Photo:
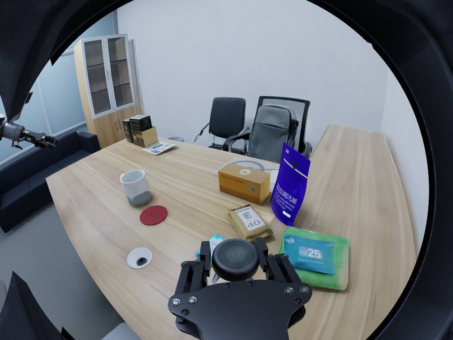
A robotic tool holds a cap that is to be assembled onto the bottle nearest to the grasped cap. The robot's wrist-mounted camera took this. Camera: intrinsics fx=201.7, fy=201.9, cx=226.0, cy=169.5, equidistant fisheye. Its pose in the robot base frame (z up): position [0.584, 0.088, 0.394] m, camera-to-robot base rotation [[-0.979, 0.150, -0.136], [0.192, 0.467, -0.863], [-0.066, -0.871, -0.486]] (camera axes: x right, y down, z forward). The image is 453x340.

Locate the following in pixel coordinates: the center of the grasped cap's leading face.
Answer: (235, 262)
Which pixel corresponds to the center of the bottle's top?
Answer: (231, 281)
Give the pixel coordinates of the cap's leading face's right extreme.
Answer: (258, 261)
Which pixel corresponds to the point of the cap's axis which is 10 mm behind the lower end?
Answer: (236, 256)
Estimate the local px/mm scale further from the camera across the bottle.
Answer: 0.9
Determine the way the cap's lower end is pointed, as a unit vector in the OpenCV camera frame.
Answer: [-0.01, 0.88, 0.48]
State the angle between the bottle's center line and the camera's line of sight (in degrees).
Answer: 29
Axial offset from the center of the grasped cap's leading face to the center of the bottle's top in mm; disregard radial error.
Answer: 15.6 mm
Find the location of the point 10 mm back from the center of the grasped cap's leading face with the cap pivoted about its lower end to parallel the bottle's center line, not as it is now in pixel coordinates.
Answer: (235, 256)
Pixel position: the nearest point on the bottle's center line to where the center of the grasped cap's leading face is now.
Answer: (230, 272)
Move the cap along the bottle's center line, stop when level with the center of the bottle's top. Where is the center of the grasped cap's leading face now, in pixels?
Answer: (236, 271)
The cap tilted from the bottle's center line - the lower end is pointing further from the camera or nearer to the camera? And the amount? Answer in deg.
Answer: 0°
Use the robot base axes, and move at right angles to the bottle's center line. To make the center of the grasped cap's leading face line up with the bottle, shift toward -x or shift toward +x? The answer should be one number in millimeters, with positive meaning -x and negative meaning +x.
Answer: -6.7
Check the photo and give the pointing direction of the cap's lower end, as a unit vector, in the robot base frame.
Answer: [0.07, 0.00, -1.00]
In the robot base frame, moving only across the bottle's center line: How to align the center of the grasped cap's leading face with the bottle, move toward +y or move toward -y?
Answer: +y
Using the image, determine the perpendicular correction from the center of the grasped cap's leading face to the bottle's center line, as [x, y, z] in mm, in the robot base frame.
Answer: [6.7, 9.4, 0.0]
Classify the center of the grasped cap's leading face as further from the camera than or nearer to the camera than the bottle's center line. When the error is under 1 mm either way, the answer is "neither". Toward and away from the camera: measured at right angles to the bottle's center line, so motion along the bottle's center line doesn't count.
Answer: further
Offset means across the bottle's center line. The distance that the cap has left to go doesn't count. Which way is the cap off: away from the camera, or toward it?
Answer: away
